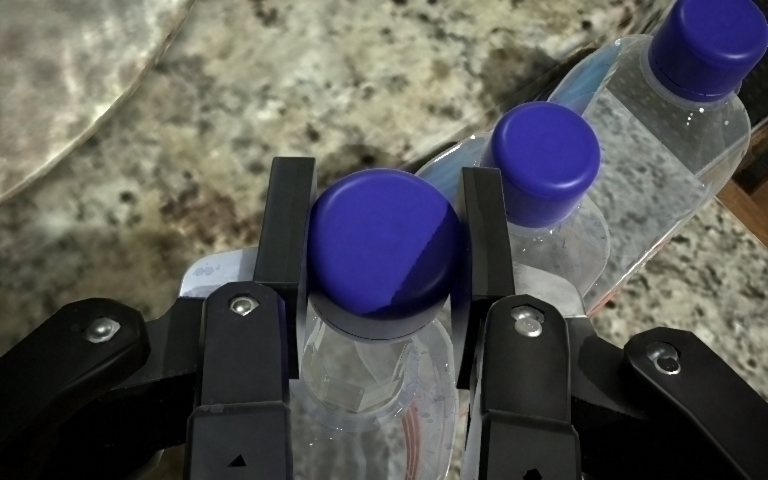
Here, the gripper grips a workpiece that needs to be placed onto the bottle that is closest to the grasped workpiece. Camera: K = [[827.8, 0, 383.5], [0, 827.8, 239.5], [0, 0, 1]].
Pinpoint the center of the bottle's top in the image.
(360, 343)
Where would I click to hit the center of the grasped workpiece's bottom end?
(377, 273)
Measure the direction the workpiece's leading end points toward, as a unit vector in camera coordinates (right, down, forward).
[-0.08, 0.37, 0.93]
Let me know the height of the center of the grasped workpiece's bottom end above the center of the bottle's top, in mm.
28.2
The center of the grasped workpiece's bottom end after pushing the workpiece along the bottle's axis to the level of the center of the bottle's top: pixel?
(364, 319)
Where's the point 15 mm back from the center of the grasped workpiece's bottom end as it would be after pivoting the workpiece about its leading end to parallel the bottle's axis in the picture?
(385, 242)
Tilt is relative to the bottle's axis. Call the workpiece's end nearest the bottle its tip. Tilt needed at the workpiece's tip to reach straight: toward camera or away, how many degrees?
Toward, 3°
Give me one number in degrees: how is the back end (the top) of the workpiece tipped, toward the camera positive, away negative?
+3°
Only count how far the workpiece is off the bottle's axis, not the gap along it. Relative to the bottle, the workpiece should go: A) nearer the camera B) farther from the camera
A
